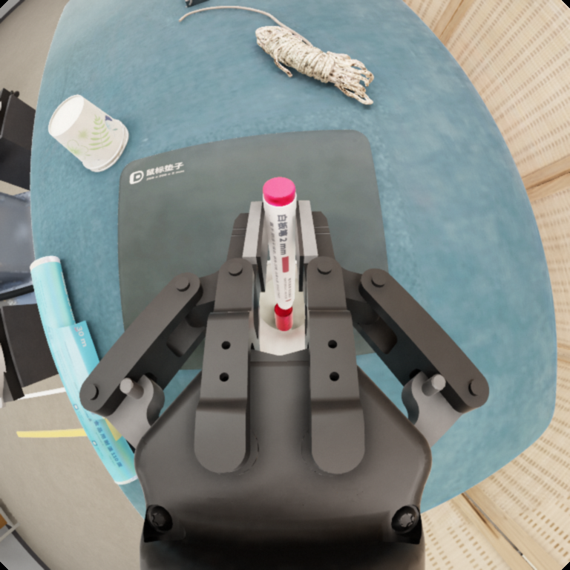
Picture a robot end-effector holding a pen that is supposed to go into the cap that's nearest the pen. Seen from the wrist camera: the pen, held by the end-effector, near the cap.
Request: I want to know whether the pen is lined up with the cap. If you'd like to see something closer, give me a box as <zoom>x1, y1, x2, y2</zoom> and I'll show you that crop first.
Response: <zoom>240, 260, 340, 360</zoom>
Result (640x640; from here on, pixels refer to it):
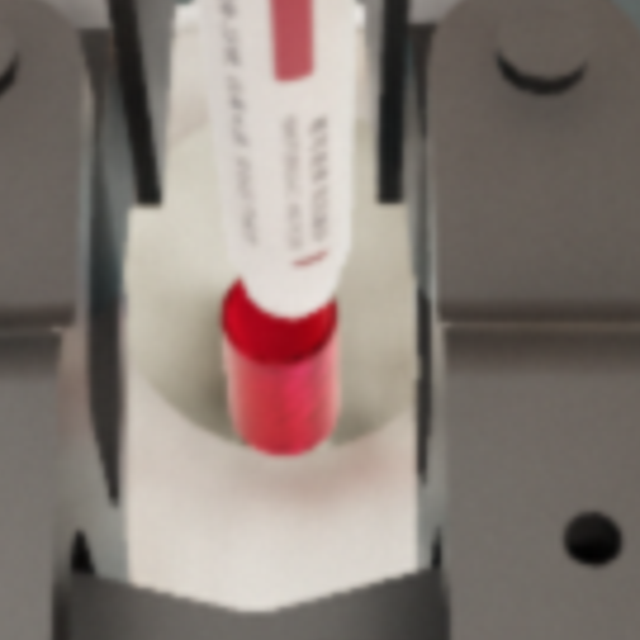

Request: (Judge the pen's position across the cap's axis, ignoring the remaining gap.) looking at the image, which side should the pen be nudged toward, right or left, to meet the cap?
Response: left
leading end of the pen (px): [292, 309]
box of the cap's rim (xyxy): [228, 268, 330, 359]

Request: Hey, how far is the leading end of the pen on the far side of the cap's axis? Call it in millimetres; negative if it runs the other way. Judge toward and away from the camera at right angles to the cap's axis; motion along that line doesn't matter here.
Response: -1.6
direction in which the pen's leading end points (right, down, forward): [0.02, 0.43, 0.90]

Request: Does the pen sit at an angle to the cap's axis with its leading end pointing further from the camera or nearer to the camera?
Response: further

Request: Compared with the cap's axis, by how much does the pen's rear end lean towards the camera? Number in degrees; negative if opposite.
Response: 7
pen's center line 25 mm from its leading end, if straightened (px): [288, 210]
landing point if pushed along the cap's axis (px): [293, 323]
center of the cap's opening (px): [278, 313]
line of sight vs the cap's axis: 28°
